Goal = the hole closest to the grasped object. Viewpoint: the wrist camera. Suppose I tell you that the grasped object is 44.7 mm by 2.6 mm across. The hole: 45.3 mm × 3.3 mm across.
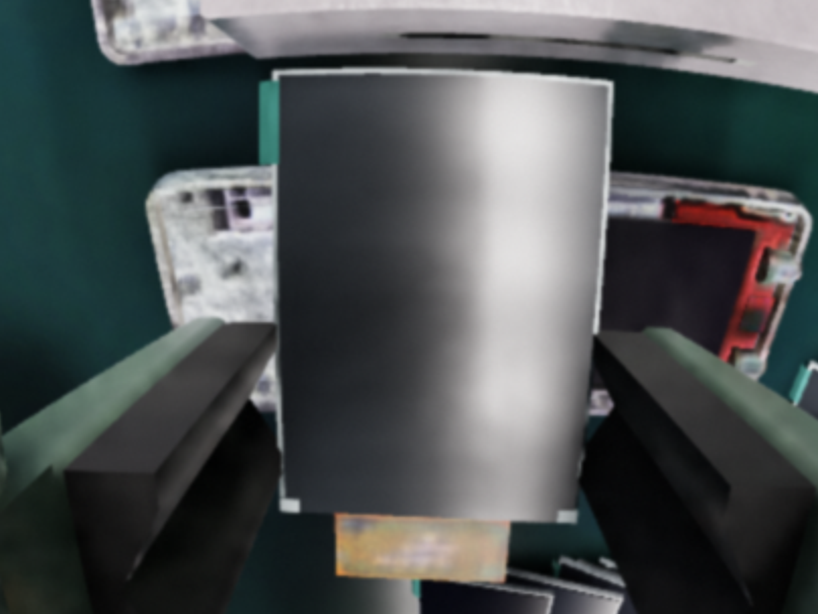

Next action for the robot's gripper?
Turn the grasped object 2° clockwise, as seen from its rear end. Move the grasped object 18 mm right and 4 mm farther from the camera. Then guide it straight in.

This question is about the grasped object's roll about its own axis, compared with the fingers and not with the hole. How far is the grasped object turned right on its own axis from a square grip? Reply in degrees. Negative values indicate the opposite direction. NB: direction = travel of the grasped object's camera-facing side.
-2
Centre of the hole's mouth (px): [574, 41]
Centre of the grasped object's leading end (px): [435, 68]
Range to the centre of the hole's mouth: 9.9 cm
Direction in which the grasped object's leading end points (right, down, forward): [0.01, -0.93, -0.36]
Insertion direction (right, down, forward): [0.00, -0.94, -0.34]
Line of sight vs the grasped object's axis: 81°
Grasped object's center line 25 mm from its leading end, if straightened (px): [434, 262]
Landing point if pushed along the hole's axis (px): [435, 33]
